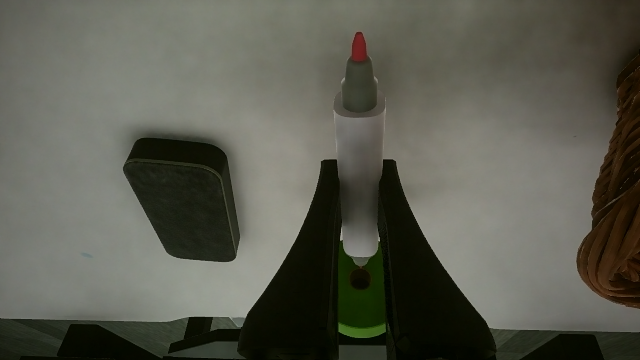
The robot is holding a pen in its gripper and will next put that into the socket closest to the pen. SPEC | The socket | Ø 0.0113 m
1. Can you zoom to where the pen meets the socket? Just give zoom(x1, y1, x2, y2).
zoom(310, 210, 410, 310)
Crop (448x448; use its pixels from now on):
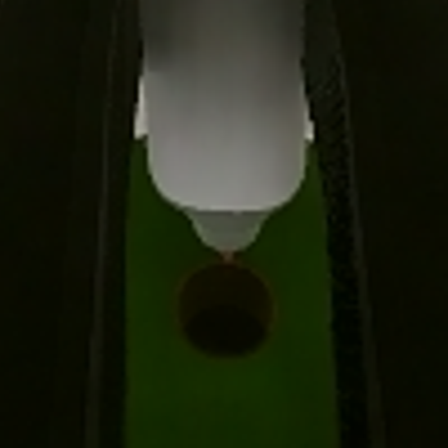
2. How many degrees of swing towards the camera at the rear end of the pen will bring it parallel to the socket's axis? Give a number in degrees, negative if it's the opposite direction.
+6
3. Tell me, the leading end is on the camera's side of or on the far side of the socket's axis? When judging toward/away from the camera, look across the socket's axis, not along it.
Far side
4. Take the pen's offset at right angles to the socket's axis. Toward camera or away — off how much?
1.9 mm away from the camera.
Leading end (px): [227, 260]
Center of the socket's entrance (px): [224, 308]
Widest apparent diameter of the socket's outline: 96 px
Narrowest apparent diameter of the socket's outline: 90 px
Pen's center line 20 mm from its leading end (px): [226, 162]
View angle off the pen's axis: 30°
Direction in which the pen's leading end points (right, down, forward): [0.08, 0.69, 0.72]
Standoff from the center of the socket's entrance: 9.4 mm
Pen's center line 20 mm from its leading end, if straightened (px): [227, 179]
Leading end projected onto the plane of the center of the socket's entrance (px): [227, 293]
